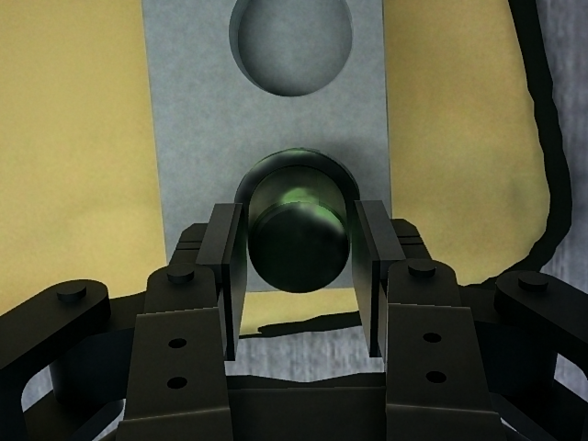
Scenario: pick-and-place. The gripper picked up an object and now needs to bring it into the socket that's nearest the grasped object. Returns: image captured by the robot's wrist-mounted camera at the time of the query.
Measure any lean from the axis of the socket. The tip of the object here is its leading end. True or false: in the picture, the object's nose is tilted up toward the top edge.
True

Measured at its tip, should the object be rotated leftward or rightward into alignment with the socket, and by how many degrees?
Rightward, 5°

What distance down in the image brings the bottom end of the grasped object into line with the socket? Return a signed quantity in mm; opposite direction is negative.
2

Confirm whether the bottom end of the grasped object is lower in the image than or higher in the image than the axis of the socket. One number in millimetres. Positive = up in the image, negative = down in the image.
2

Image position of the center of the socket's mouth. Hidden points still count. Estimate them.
(301, 207)

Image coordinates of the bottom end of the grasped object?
(297, 210)

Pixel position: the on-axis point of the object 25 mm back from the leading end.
(299, 243)

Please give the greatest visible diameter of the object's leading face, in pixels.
127 px

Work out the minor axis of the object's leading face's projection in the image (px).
120 px

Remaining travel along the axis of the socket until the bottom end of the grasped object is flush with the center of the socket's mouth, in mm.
Unclear from nearly end-on: probably 6 to 27 mm. A side view would help.

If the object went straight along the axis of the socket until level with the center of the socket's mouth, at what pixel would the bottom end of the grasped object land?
(301, 199)

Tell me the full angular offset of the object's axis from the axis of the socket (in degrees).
11°
